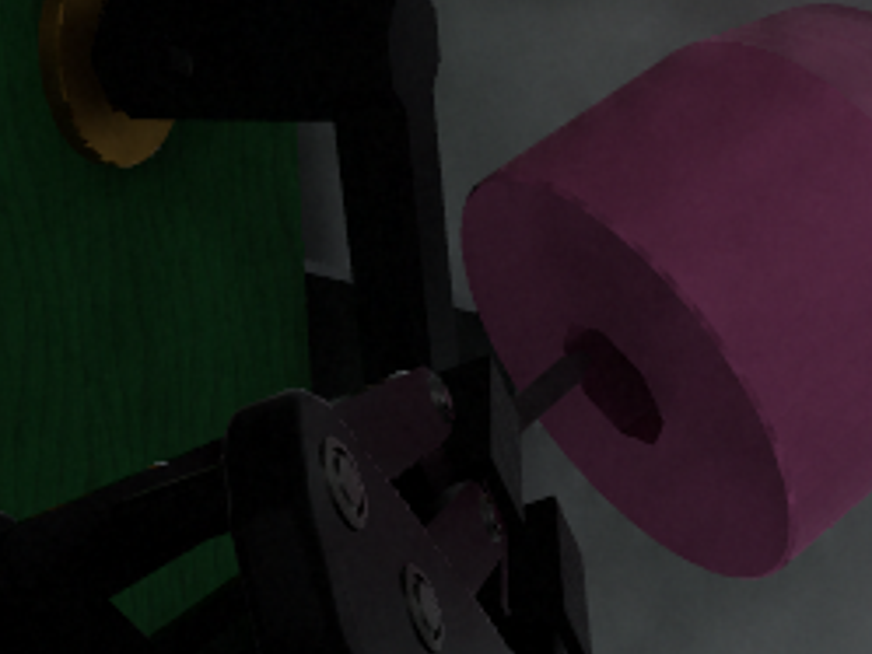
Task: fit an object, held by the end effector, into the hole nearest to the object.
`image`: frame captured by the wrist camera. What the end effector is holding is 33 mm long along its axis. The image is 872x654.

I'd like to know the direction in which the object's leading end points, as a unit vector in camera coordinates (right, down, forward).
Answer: [0.69, -0.54, 0.48]
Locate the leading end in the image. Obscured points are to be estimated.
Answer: (587, 354)
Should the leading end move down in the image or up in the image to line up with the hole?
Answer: Down
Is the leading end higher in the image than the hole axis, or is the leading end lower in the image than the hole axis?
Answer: Higher
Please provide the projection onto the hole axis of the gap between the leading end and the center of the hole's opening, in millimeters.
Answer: 3 mm
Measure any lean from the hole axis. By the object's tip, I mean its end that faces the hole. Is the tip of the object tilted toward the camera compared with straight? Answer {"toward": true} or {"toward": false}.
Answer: {"toward": false}
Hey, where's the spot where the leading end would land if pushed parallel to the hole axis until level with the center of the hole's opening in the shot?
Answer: (610, 337)
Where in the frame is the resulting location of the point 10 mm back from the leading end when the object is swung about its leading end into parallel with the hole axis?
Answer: (517, 406)
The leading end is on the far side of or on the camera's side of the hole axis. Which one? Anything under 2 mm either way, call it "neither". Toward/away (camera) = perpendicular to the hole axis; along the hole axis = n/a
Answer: Camera's side
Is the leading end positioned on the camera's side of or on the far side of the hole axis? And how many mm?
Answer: Camera's side, 8 mm
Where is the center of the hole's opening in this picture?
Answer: (611, 383)
